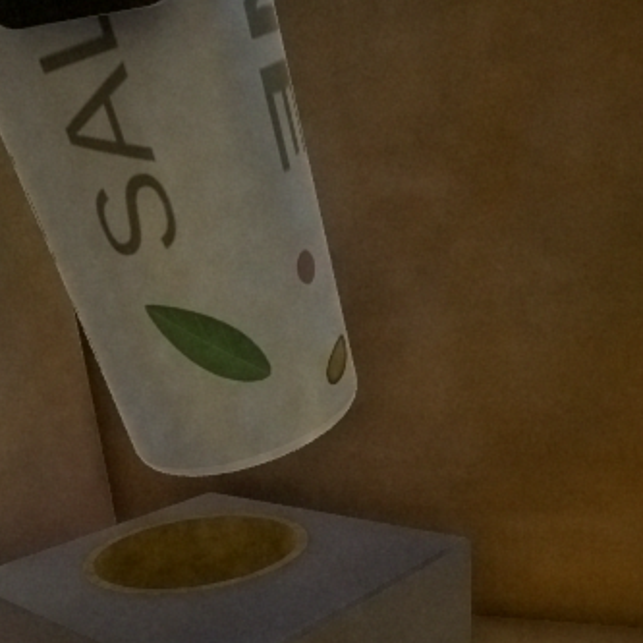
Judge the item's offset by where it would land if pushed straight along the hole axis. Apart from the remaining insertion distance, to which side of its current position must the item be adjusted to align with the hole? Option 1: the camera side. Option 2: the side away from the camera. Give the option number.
2
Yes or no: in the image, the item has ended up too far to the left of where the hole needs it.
No
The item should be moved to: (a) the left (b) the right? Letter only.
a
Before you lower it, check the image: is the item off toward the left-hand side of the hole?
No
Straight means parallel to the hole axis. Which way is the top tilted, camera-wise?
Toward the camera.
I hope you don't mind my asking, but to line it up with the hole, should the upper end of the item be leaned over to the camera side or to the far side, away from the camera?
Far side
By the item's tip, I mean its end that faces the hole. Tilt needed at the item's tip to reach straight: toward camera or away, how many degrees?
Toward, 12°
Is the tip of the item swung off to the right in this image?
Yes.
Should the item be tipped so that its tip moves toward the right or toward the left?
Its tip should move toward the left.
